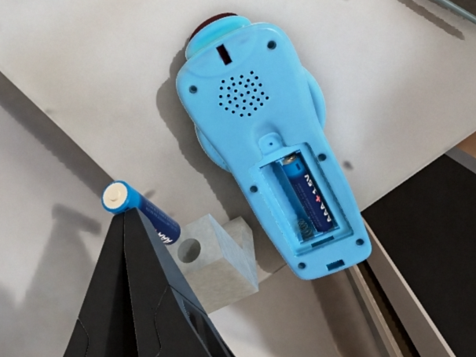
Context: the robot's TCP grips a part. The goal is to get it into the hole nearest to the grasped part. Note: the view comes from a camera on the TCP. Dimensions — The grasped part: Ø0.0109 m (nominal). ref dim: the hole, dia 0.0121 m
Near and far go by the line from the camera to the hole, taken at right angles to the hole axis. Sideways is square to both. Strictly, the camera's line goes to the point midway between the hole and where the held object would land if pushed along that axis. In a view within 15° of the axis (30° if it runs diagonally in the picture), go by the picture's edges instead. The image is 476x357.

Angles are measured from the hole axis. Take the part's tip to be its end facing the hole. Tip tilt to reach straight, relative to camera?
13° toward the camera.
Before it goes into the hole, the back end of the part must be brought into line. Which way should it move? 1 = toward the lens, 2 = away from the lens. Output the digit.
2
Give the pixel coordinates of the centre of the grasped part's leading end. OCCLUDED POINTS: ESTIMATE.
(169, 232)
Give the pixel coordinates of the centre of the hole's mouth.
(188, 250)
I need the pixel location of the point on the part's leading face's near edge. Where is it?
(178, 240)
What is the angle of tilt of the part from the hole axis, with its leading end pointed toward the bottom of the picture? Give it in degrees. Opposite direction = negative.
-3
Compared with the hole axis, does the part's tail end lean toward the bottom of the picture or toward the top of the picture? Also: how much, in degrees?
down, 3°
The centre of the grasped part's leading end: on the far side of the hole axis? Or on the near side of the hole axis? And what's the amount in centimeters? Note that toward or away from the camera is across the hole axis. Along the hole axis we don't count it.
near side, 0.37 cm
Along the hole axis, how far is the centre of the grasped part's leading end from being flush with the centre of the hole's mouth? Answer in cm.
2.31 cm
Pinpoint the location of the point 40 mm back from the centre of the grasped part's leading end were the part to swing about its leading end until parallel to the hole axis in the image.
(112, 183)
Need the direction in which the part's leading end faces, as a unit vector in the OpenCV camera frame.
[0.38, 0.43, 0.81]
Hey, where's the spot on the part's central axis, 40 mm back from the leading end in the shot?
(123, 201)
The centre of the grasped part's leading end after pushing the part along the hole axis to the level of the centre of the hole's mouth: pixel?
(194, 254)
